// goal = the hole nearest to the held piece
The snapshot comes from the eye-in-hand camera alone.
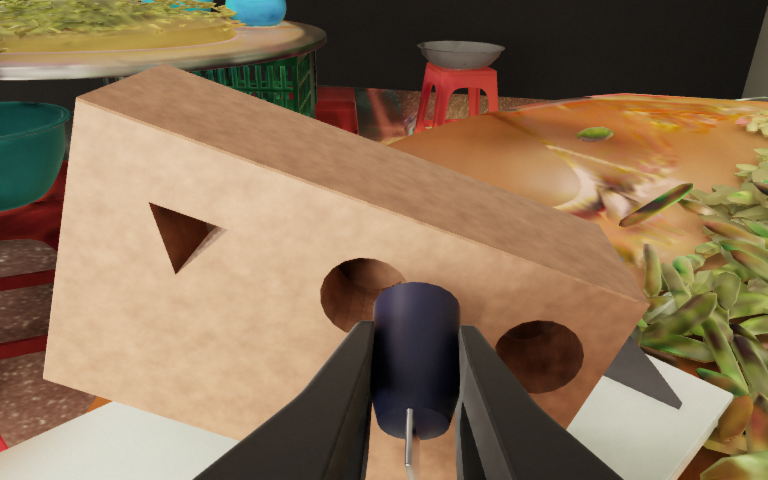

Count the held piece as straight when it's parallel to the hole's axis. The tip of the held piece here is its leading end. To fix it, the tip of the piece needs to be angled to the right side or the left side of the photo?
It needs to be angled to the right side.
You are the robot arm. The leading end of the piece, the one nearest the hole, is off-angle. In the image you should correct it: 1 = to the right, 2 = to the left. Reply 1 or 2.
1
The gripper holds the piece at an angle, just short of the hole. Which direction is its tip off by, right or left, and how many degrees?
Left, 2 degrees
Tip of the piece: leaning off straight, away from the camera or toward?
Toward
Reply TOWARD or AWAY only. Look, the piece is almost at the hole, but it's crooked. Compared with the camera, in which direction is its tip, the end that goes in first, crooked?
TOWARD
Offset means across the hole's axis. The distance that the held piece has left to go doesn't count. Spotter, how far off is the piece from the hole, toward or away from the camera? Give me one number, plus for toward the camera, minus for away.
+1.1 mm
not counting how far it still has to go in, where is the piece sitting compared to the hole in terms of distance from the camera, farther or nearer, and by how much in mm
nearer, 1.1 mm
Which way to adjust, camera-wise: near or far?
Far.
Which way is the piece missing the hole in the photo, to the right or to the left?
It's missing it to the right.
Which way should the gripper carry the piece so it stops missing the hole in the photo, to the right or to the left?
It should carry it to the left.
